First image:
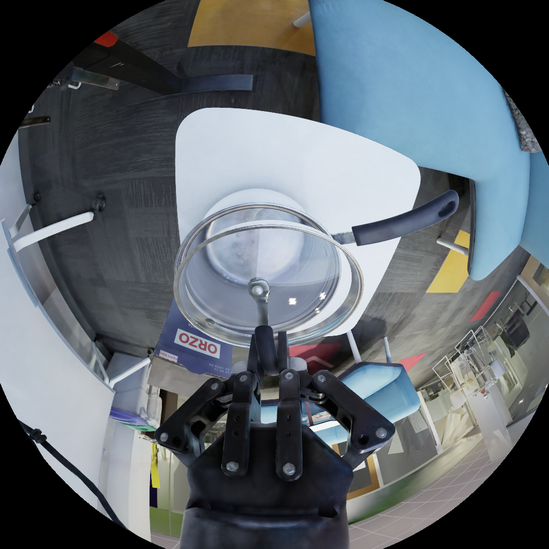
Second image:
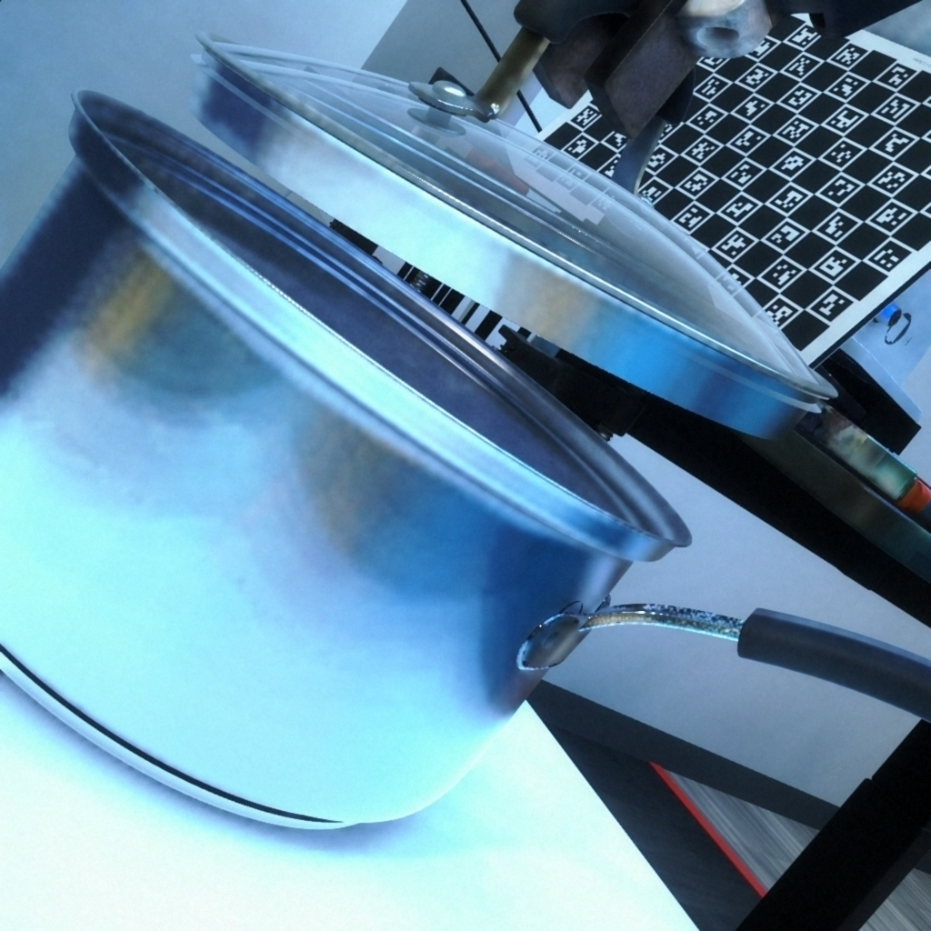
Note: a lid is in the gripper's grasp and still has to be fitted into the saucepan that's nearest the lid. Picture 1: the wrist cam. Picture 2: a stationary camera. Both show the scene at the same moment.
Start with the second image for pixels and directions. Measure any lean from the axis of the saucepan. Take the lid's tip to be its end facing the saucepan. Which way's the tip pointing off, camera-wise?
Away from the camera.
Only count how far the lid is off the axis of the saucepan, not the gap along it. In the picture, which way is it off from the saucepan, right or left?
right
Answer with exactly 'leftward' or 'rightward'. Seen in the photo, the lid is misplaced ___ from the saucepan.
rightward
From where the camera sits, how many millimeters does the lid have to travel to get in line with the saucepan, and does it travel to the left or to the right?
11.8 mm, to the left
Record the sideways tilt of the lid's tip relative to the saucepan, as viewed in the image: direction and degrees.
Right, 7°
